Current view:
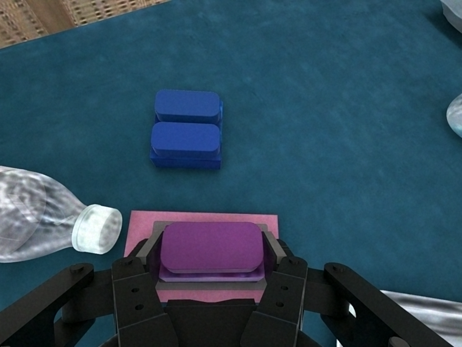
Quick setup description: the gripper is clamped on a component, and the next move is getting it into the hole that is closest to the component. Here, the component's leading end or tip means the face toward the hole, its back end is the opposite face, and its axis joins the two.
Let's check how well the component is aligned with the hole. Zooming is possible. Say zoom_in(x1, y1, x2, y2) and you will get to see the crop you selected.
zoom_in(90, 147, 290, 347)
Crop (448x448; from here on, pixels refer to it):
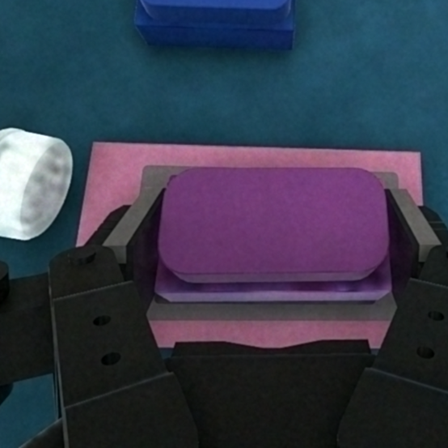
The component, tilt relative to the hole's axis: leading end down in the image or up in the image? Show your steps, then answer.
Leading end at (277, 246)
30 mm back along its center line: (278, 223)
If it were straight, that would be at (278, 247)
The difference has a component of 24.4 px up in the image
At about 4.17 px/mm, that's 24.4 / 4.17 = 5.9 mm
Its back end leans asin(5.9 / 30) = 11° that way, so its leading end points down in the image
=> Down
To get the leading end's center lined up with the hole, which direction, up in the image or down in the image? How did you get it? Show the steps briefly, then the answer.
Leading end at (277, 246), hole at (269, 241)
Gap along the axis ≈ 5.3 mm
Pushed straight in, it lands at (277, 246)
Its miss has a component of 4.9 px down in the image
Scale that way ≈ 3.36 px/mm
Offset = 4.9 / 3.36 = 1.5 mm
=> Up
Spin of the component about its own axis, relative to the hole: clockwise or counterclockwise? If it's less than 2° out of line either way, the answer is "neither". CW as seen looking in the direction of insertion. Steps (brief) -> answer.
Across its leading end, its midline runs from (175, 246) to (376, 247)
Matched to the hole, that would run from (175, 244) to (376, 248)
So it's rolled about 1° counterclockwise
=> neither
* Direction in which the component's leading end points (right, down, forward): [-0.07, 0.51, 0.86]
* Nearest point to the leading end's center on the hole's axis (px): (269, 241)
